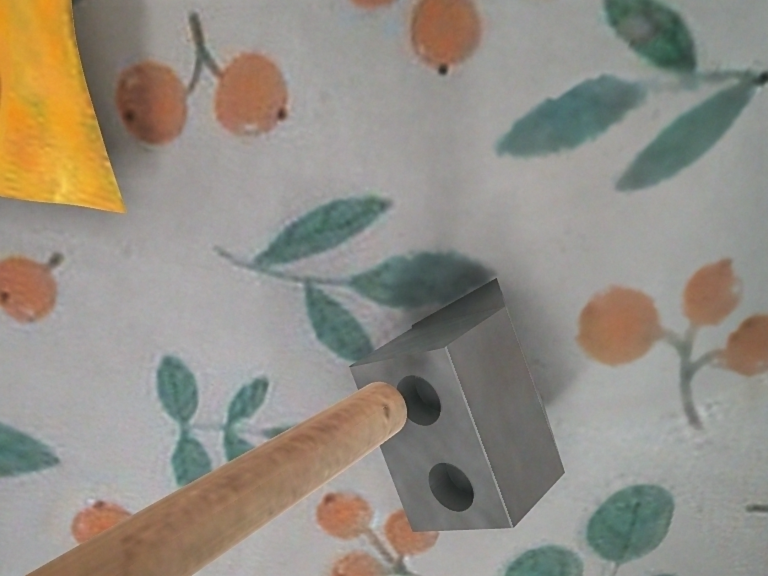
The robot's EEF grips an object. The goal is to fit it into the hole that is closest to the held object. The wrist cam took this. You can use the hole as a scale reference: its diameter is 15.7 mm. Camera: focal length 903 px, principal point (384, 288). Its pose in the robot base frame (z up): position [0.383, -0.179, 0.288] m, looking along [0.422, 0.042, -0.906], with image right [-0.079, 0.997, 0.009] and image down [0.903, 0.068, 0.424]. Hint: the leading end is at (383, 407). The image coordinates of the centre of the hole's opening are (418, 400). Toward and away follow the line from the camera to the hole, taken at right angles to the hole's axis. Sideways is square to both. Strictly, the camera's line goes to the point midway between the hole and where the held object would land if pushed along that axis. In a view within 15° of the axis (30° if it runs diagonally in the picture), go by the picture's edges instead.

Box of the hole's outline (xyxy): [396, 375, 440, 425]
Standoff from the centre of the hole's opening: 18 mm
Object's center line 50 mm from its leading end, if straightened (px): (258, 495)

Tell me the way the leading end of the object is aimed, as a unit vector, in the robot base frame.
[0.18, 0.47, -0.86]
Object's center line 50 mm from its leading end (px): (283, 472)

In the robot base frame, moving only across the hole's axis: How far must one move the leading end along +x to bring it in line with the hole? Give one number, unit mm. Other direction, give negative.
+6
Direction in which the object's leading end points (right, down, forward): [0.44, -0.17, 0.88]

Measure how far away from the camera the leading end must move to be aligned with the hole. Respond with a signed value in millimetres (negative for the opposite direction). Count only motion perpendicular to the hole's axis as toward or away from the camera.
+4

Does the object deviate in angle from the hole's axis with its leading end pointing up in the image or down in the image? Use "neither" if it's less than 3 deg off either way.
neither

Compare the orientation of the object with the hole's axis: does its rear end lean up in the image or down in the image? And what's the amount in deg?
Up, 1 deg

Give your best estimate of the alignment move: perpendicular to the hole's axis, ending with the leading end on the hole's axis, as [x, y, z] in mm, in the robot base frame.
[6.0, 0.2, 0.1]

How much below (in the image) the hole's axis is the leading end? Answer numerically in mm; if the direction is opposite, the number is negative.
-4

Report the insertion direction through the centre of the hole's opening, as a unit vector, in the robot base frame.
[0.00, 0.59, -0.81]
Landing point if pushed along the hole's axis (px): (419, 382)

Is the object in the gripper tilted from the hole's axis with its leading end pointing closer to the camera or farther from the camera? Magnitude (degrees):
Farther, 13 deg
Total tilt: 13 deg
